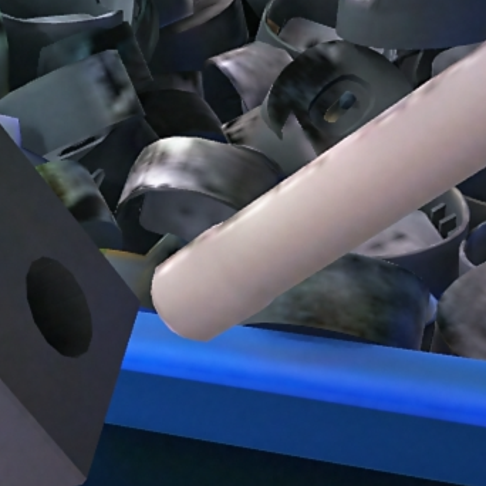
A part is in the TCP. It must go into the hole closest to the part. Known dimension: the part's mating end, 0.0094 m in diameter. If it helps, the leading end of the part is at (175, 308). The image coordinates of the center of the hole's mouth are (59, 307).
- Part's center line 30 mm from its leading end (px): (435, 137)
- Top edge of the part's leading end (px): (152, 269)
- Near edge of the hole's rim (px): (32, 317)
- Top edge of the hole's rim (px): (39, 257)
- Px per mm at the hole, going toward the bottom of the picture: 9.7
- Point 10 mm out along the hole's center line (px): (140, 273)
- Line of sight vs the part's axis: 59°
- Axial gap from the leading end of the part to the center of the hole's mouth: 11.2 mm
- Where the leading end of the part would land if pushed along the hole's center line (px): (84, 343)
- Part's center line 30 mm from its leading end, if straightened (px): (474, 192)

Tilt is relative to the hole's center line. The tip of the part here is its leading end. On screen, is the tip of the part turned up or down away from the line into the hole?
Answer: down

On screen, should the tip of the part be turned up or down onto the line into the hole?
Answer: up

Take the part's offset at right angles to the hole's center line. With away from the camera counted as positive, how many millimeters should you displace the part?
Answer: -1.7 mm

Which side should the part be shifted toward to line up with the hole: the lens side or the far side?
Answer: the lens side

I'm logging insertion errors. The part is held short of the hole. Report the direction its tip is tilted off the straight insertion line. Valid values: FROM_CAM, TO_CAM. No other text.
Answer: FROM_CAM
